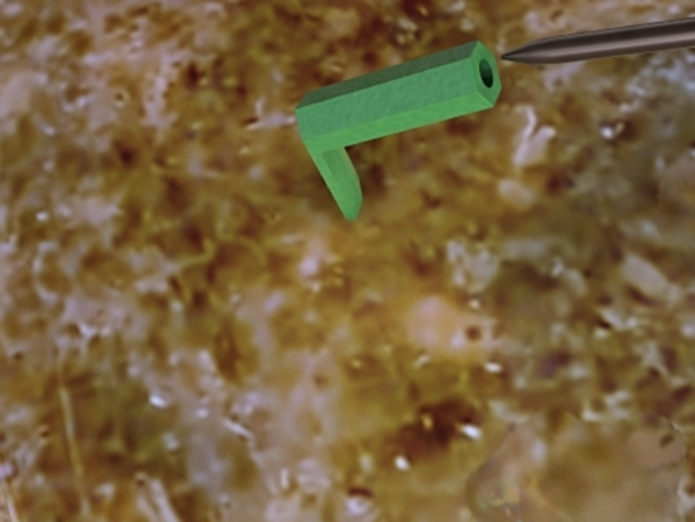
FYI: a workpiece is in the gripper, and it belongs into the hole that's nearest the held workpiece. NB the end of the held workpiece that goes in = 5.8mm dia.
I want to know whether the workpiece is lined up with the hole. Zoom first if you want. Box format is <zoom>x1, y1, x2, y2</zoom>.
<zoom>430, 0, 620, 190</zoom>
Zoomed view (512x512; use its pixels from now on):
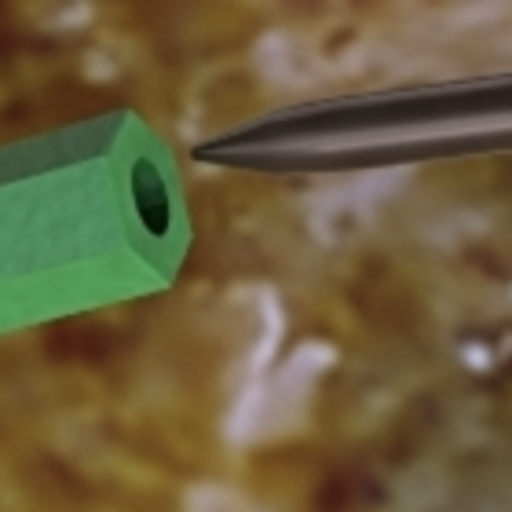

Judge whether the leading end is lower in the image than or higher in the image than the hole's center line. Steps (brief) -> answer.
Leading end at (193, 154), hole at (150, 197)
Gap along the axis ≈ 3.6 mm
Pushed straight in, it lands at (152, 166)
Its miss has a component of 29.5 px up in the image
Scale that way ≈ 12.72 px/mm
Offset = 29.5 / 12.72 = 2.3 mm
=> Higher

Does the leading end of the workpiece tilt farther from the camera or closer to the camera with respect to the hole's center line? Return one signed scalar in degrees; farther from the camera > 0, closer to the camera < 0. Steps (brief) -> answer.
If it were straight, the workpiece would be seen about 67° from end-on
It's seen about 69° from end-on
Its tail end leans 69 - 67 = 2° farther from the camera, so its leading end points closer to the camera
=> -2

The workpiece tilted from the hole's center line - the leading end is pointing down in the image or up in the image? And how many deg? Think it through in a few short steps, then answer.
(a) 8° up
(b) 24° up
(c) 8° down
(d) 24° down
Leading end at (193, 154)
10 mm back along its center line: (314, 138)
If it were straight, that would be at (309, 120)
The difference has a component of 18.5 px down in the image
At about 13.09 px/mm, that's 18.5 / 13.09 = 1.4 mm
Its tail end leans asin(1.4 / 10) = 8° that way, so its leading end points up in the image
=> a

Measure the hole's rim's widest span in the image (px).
81

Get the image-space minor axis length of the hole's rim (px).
33

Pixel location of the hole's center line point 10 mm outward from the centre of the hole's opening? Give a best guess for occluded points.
(265, 164)

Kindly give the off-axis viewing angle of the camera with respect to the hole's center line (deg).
66

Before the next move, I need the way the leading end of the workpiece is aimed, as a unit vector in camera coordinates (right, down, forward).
[-0.87, 0.03, 0.50]
